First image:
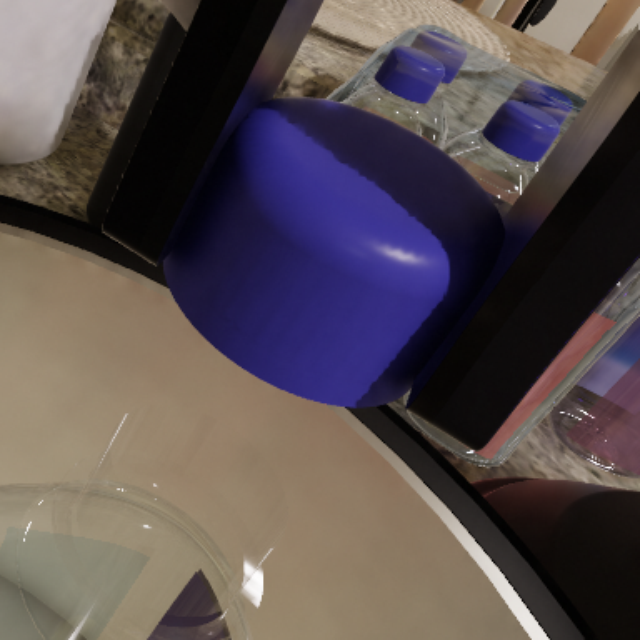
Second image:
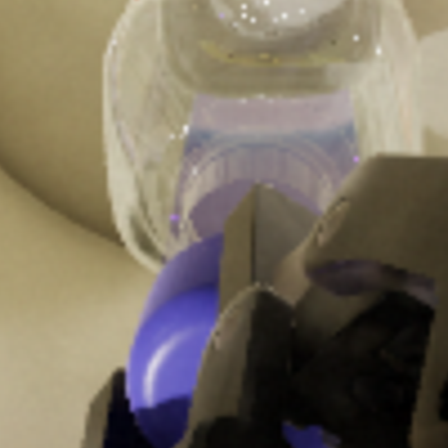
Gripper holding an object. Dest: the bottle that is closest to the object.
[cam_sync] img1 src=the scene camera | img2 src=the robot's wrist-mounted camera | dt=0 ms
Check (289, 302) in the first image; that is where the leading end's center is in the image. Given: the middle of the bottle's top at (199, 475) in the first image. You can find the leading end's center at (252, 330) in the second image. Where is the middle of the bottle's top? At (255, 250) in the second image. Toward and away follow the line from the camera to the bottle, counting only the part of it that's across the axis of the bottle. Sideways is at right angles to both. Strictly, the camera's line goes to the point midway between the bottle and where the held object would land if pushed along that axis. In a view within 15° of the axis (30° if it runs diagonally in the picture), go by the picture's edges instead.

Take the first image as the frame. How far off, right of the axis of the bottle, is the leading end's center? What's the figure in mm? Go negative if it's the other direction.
-2.0
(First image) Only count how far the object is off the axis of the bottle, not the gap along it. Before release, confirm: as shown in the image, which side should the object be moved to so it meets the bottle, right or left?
Right
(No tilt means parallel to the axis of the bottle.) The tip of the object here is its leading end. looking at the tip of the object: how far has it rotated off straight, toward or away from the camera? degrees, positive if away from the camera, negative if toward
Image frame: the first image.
+5°
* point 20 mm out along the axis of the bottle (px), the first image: (267, 370)
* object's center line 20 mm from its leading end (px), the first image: (379, 163)
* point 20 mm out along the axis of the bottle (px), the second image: (252, 309)
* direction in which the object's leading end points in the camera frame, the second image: [0.20, -0.35, 0.91]
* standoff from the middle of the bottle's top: 30.3 mm
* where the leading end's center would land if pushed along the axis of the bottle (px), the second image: (257, 237)
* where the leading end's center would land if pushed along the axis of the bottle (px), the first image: (183, 470)
